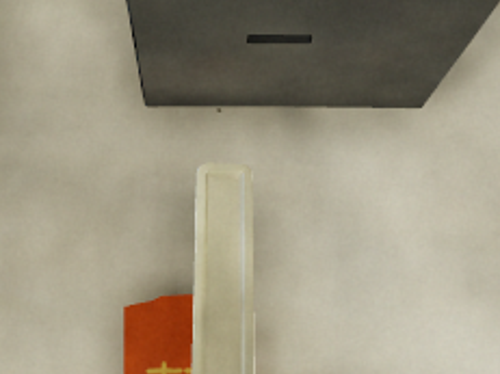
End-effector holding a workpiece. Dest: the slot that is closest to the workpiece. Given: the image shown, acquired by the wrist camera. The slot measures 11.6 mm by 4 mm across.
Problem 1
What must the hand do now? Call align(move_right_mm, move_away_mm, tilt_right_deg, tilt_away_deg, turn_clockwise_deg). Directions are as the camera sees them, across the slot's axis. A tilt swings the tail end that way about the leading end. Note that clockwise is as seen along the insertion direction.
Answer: align(10.1, -1.8, 1, 1, -1)
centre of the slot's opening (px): x=279, y=39
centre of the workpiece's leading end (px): x=224, y=165
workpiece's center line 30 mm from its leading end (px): x=222, y=340
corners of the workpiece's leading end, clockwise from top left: x=196, y=162, x=252, y=163, x=251, y=168, x=196, y=167
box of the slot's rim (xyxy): [246, 34, 313, 44]
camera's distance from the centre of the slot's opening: 15.9 cm
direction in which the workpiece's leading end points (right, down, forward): [0.02, -0.98, 0.22]
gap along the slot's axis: 22.5 mm
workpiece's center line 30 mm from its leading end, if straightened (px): x=225, y=341
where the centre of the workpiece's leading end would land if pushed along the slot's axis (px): x=222, y=44
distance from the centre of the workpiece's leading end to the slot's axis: 10.2 mm
